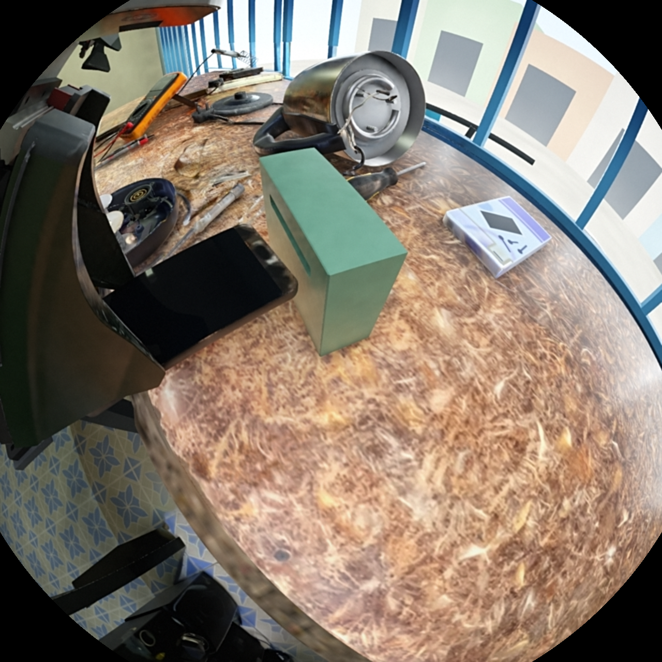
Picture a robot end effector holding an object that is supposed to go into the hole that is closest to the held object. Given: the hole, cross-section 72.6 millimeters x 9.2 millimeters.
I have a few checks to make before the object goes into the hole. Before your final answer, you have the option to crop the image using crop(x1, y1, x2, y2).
crop(70, 80, 390, 400)
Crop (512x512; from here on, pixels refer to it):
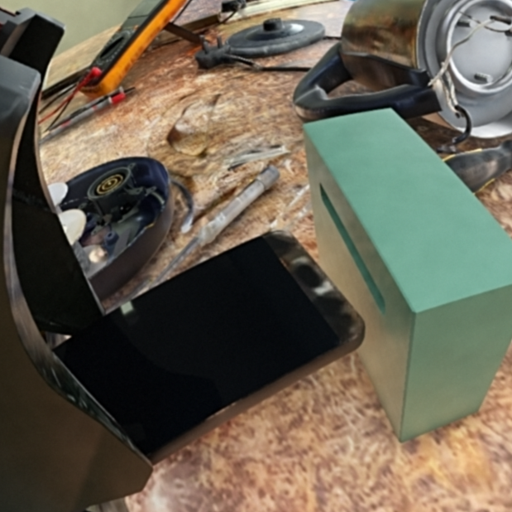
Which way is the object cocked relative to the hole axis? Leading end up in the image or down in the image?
Up
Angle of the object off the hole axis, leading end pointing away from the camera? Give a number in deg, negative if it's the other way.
10
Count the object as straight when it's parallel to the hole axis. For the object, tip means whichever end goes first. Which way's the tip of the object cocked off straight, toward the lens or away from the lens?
Away
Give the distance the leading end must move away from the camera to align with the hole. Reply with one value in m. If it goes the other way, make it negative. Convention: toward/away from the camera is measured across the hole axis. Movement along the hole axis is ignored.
-0.011
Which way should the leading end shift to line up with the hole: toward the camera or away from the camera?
Toward
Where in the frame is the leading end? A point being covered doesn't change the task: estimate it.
x=324, y=276
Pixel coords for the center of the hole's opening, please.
x=347, y=240
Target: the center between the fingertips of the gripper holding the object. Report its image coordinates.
x=122, y=374
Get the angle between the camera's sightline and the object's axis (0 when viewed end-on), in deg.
72 degrees
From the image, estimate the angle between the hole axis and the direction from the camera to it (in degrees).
78 degrees
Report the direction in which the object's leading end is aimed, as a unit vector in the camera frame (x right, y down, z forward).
[0.80, -0.49, 0.36]
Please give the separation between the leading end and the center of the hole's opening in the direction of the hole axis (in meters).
0.010 m
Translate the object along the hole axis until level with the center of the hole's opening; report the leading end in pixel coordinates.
x=349, y=268
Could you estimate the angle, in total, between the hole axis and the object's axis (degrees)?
12 degrees
